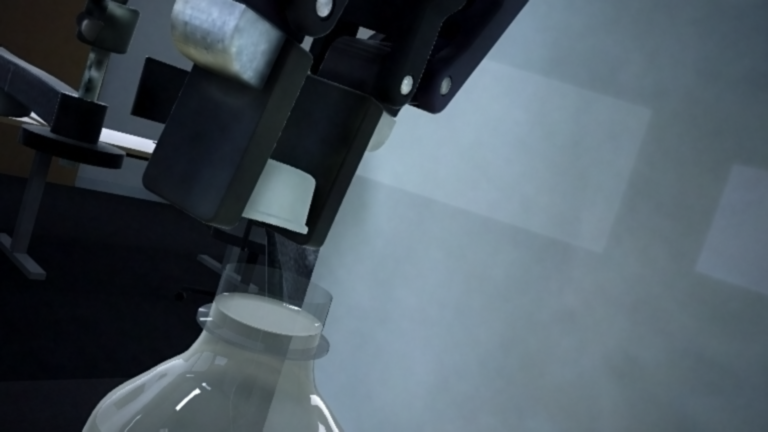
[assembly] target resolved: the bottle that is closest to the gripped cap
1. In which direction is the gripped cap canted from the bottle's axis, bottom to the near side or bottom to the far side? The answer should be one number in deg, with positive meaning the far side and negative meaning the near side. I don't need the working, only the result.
-9
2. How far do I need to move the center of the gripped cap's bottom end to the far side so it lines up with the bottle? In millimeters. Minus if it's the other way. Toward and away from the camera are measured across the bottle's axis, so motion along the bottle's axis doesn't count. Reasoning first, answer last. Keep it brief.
Bottom at [241, 215], bottle at [269, 313]
Gap along the axis ≈ 20.0 mm
Pushed straight on, it lands at [215, 303]
Its miss has a component of 4.4 px to the near side
Scale that way ≈ 1.29 px/mm
Offset = 4.4 / 1.29 = 3.4 mm
Answer: 3.4
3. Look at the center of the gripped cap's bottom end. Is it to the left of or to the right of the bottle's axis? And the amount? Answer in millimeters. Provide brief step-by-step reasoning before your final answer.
Bottom at [241, 215], bottle at [269, 313]
Gap along the axis ≈ 20.0 mm
Pushed straight on, it lands at [215, 303]
Its miss has a component of 54.6 px left
Scale that way ≈ 4.57 px/mm
Offset = 54.6 / 4.57 = 11.9 mm
Answer: 11.9 mm left
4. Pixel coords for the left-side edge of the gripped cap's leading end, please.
[174, 196]
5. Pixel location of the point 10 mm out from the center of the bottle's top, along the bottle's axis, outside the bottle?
[282, 271]
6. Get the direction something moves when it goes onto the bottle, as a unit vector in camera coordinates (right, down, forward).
[-0.31, 0.95, 0.08]
